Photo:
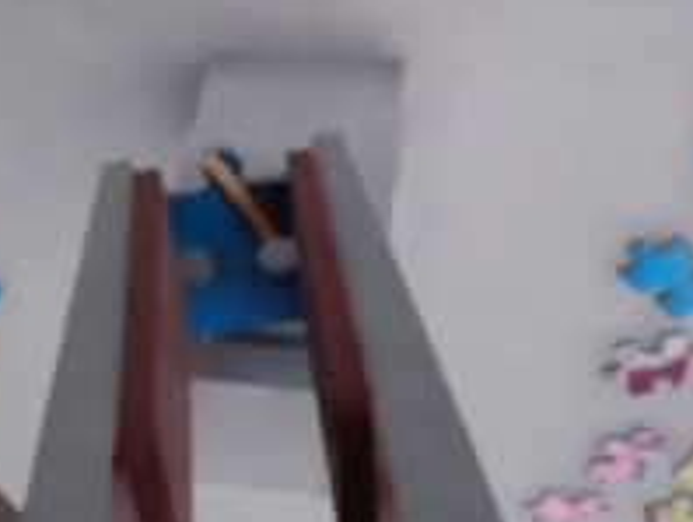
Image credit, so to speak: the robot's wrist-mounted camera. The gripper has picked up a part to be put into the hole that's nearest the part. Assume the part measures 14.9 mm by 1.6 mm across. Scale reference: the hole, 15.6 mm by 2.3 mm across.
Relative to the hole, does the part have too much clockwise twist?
No.

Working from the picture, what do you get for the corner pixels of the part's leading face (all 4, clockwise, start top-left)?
(183, 328), (307, 311), (309, 320), (184, 336)

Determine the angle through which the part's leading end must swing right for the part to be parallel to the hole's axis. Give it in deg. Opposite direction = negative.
-1

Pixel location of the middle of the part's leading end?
(246, 324)

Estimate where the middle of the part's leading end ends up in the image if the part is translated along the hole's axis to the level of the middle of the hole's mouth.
(248, 342)

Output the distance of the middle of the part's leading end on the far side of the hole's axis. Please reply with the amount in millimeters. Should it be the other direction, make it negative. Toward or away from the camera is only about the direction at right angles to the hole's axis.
-0.1

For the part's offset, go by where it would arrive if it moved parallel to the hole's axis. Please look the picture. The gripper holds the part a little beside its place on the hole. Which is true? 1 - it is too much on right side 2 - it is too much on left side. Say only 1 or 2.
2

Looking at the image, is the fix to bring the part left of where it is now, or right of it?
The fix is to bring it right.

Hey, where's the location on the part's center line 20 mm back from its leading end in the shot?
(225, 185)

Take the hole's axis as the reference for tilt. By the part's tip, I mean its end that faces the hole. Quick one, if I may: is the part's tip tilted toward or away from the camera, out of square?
Toward
